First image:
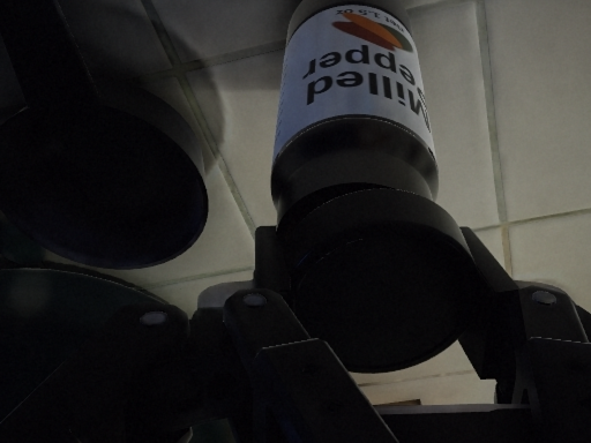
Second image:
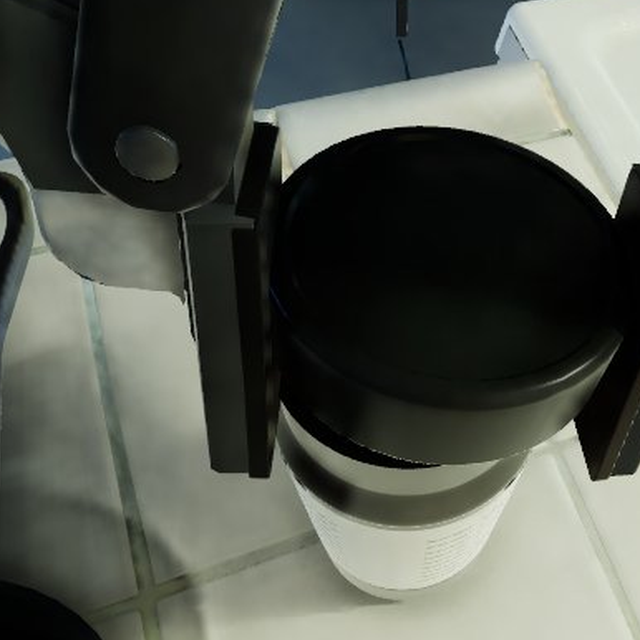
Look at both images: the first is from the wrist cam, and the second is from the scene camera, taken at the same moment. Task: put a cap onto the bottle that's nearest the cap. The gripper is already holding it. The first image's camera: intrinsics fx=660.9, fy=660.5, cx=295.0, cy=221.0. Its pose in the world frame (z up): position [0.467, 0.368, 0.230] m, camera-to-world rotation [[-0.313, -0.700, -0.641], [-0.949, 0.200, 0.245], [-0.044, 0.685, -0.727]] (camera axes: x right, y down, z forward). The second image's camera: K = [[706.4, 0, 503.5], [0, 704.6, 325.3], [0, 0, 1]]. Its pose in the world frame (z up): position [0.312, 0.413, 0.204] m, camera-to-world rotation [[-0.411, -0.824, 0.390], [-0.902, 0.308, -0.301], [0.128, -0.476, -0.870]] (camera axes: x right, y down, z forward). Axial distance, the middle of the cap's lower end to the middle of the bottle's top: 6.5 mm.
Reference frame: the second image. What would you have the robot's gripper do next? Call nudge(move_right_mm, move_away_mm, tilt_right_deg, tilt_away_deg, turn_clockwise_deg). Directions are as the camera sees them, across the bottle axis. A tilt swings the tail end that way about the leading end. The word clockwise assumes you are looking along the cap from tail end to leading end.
nudge(-3.9, 0.4, -4, -9, 0)
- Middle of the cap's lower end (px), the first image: (372, 267)
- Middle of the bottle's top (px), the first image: (355, 244)
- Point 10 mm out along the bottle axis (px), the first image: (356, 275)
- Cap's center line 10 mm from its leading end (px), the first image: (378, 294)
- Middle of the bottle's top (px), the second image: (411, 332)
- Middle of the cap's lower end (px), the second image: (442, 313)
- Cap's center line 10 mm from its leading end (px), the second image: (453, 263)
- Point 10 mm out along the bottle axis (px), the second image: (413, 295)
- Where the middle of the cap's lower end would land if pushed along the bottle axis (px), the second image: (440, 336)
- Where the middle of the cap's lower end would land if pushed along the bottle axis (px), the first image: (371, 247)
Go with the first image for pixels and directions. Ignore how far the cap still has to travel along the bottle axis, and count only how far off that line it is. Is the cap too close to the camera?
No.
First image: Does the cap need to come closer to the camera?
Yes.
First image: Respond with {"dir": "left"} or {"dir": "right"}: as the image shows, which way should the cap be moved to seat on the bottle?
{"dir": "left"}
